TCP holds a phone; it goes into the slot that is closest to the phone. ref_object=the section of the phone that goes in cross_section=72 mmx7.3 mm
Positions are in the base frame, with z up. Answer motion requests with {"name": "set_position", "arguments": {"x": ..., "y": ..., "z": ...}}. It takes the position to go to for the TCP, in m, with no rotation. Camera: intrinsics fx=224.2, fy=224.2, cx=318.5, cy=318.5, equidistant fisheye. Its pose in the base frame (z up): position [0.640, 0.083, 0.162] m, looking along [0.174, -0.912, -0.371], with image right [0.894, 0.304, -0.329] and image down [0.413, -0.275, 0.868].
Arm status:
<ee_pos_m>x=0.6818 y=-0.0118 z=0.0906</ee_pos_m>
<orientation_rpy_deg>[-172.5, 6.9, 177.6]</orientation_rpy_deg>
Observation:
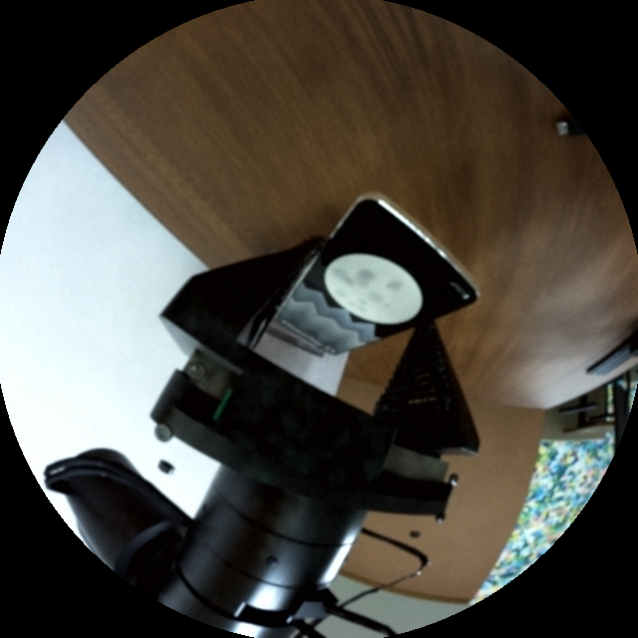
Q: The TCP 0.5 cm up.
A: {"name": "set_position", "arguments": {"x": 0.6818, "y": -0.0118, "z": 0.0956}}
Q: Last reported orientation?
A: [-172.5, 6.9, 177.6]
